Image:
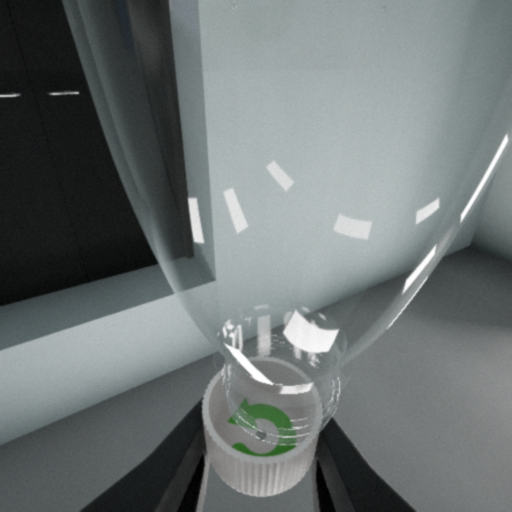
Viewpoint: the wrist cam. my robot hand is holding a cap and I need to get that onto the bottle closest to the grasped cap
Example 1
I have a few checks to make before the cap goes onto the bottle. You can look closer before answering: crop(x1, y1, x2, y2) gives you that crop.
crop(140, 292, 360, 512)
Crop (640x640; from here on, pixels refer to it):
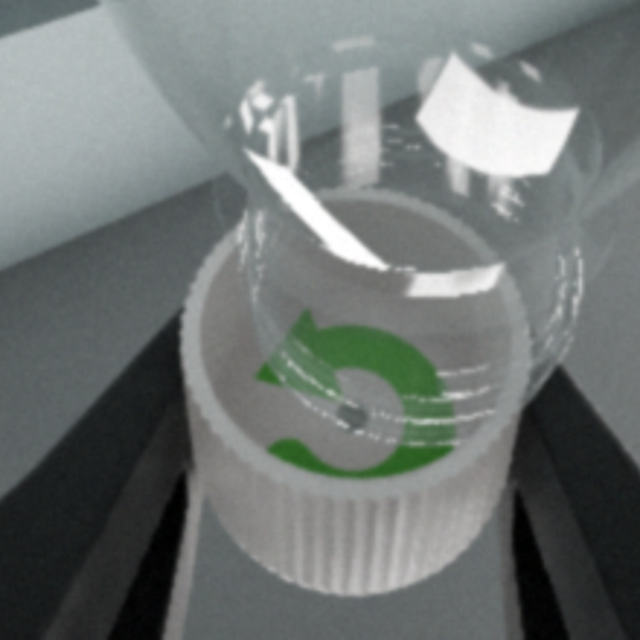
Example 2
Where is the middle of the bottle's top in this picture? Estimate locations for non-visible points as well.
(406, 300)
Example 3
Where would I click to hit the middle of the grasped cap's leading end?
(355, 320)
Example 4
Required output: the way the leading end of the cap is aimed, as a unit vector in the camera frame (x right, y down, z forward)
[0.02, -0.85, -0.52]
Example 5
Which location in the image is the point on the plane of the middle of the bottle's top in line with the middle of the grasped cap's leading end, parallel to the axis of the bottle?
(355, 305)
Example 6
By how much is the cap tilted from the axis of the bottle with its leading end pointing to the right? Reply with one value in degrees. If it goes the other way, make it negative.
+0.9
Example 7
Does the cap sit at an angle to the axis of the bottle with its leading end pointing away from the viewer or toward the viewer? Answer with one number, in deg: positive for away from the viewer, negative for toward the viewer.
-1.2
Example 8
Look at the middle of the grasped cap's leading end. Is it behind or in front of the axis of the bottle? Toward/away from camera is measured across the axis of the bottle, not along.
In front
